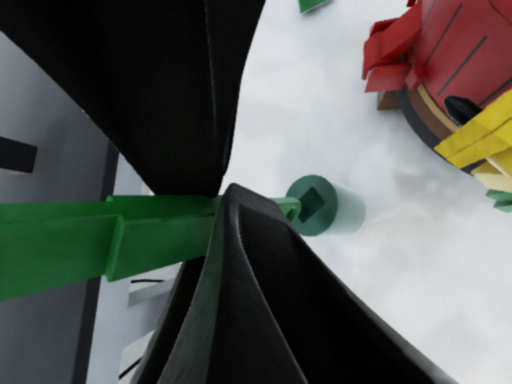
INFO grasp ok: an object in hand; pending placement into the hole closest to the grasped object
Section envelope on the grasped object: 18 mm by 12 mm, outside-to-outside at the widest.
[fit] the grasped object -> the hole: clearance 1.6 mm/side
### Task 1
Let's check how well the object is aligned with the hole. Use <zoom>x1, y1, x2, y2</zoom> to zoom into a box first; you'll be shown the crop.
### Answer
<zoom>250, 170, 350, 270</zoom>
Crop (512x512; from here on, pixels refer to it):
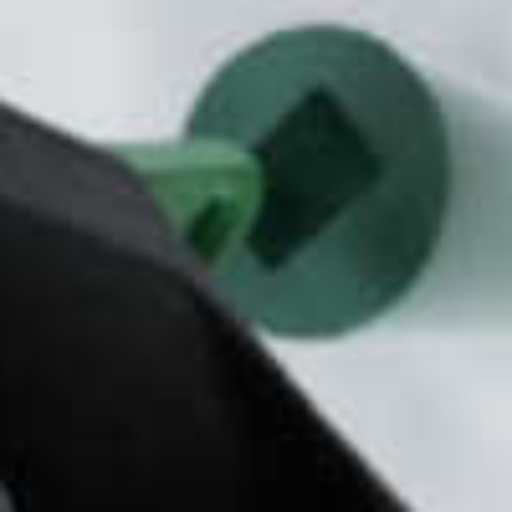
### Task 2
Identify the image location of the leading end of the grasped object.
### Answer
(228,216)
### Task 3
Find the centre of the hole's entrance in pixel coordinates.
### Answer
(294,178)
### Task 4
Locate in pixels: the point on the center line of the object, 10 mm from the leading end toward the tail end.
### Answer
(184,222)
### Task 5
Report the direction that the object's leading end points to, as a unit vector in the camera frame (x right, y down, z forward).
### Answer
[0.63, 0.01, 0.78]
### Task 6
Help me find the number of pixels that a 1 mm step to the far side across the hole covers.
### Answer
6.8
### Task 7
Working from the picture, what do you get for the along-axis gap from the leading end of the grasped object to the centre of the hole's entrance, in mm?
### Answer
14.7
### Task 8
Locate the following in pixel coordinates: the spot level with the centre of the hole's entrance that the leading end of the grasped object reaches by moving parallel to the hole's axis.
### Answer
(296,226)
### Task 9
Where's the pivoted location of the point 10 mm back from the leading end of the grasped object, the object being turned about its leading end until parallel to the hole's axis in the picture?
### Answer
(174,208)
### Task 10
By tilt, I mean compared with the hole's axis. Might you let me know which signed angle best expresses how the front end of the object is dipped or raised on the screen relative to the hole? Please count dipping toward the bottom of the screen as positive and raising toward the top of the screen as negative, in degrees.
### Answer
-8°
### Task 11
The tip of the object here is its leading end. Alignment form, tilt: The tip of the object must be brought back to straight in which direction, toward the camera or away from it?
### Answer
The tip must be brought back 9° toward the camera.
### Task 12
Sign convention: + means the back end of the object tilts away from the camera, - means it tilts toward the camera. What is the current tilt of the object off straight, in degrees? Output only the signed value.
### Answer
-9
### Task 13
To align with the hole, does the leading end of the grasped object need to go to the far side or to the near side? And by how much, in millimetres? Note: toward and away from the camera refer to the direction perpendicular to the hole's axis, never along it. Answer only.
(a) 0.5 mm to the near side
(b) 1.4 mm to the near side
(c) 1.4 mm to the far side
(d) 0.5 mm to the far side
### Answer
c
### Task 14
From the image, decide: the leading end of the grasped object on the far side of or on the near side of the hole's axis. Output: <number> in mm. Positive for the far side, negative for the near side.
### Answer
-1.4
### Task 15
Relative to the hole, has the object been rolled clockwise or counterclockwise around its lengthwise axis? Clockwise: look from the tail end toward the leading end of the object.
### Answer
counterclockwise
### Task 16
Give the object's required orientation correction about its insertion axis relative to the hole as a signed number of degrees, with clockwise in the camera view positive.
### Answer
17°
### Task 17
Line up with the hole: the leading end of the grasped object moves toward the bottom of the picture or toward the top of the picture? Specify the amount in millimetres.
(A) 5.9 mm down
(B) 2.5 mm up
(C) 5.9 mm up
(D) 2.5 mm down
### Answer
C
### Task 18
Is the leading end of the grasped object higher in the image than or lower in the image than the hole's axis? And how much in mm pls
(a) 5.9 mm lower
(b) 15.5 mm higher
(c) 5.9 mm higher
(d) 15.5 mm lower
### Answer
a
